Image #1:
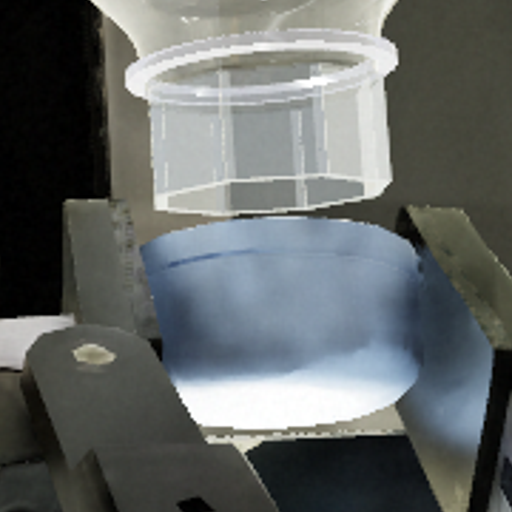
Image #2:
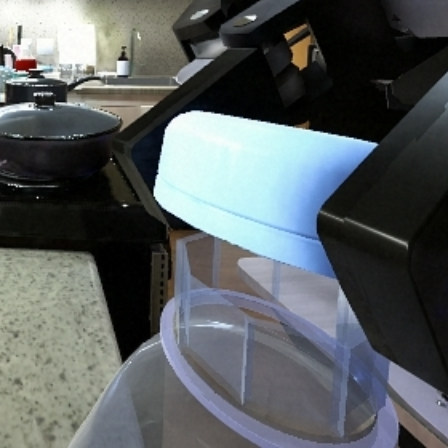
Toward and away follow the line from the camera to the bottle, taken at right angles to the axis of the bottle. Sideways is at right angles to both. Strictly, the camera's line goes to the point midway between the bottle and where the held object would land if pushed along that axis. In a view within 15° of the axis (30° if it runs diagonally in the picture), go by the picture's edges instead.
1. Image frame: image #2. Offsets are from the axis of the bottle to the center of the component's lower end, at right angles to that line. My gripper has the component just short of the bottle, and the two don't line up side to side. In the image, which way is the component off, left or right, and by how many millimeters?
Left, 0.9 mm

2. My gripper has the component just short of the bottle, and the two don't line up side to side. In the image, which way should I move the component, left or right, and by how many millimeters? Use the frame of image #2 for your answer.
Right, 0.9 mm

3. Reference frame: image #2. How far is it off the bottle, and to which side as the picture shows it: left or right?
0.9 mm to the left

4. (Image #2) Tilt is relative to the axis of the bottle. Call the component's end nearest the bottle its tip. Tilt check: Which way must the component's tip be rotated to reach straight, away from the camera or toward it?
The tip must be rotated 12° away from the camera.

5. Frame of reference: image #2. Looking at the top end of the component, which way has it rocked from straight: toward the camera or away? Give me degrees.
Away from the camera, 12°

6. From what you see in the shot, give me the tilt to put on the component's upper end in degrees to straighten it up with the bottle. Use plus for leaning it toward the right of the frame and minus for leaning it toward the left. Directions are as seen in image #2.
-5°

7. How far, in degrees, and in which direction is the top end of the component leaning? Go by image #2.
5° to the right

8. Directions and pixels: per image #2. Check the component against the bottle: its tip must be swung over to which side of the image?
Right
